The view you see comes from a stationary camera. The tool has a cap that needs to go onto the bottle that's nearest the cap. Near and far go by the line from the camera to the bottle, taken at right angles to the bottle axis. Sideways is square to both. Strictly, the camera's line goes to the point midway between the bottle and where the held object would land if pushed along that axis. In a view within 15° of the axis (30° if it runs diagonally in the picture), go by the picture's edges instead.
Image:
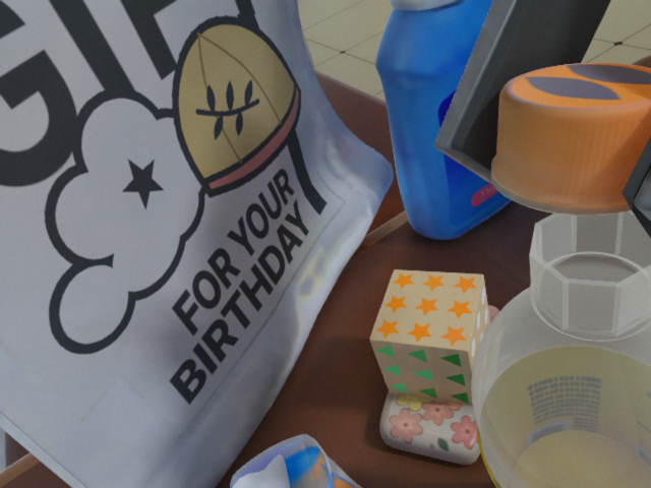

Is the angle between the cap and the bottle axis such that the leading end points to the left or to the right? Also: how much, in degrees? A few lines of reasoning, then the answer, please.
Leading end at [575, 177]
10 mm back along its center line: [580, 132]
If it were straight, that would be at [576, 136]
The difference has a component of 4.0 px to the right
At about 5.55 px/mm, that's 4.0 / 5.55 = 0.7 mm
Its rear end leans asin(0.7 / 10) = 4° that way, so its leading end points to the left
Answer: 4° left
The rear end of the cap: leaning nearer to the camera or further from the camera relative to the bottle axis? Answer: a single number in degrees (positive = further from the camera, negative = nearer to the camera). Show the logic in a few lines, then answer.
If it were straight, the cap would be seen about 53° from end-on
It's seen about 64° from end-on
Its rear end leans 64 - 53 = 11° further from the camera, so its leading end points nearer to the camera
Answer: 11
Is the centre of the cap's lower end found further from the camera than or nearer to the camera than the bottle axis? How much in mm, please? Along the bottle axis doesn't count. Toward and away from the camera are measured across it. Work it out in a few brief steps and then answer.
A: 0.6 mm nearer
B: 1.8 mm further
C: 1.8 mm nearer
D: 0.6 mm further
Leading end at [575, 177], bottle at [594, 241]
Gap along the axis ≈ 16.6 mm
Pushed straight on, it lands at [573, 235]
Its miss has a component of 5.4 px further from the camera
Scale that way ≈ 2.98 px/mm
Offset = 5.4 / 2.98 = 1.8 mm
Answer: B
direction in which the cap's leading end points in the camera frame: [0.14, 0.84, 0.52]
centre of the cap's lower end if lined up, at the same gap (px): [598, 182]
